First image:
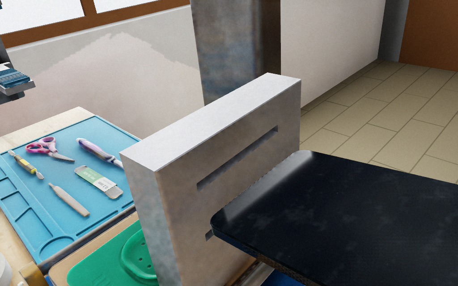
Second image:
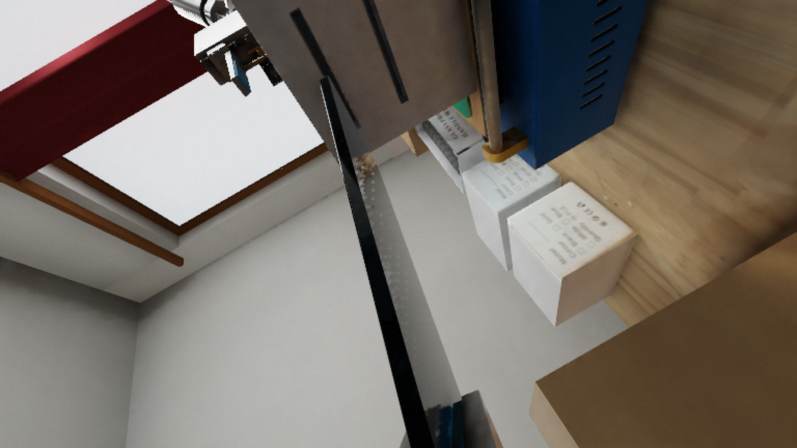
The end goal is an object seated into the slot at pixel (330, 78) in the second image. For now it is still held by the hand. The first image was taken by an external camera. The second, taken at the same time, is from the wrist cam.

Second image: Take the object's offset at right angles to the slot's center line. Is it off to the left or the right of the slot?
right

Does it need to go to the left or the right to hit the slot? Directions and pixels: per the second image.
left

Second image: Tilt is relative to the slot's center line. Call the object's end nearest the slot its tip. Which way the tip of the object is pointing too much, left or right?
It points too much to the right.

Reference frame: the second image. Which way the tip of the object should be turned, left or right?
It should be turned to the left.

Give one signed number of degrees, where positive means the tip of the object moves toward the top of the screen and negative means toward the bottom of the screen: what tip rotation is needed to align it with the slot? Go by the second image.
-5.2

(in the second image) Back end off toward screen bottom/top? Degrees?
Toward screen bottom, 5.2°

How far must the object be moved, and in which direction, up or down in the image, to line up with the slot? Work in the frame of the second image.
20 mm up
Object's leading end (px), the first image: (257, 183)
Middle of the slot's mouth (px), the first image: (242, 154)
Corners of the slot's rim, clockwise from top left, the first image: (196, 183), (277, 124), (277, 132), (197, 192)
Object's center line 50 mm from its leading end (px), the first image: (353, 217)
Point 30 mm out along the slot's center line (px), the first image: (285, 171)
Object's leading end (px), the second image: (353, 130)
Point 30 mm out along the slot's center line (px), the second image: (344, 99)
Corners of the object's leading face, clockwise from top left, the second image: (319, 79), (328, 75), (378, 168), (371, 171)
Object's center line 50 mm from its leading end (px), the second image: (372, 188)
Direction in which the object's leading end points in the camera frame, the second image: [-0.27, -0.75, 0.61]
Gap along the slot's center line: 27 mm
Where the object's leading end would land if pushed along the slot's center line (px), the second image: (341, 110)
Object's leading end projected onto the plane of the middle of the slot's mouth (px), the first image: (218, 166)
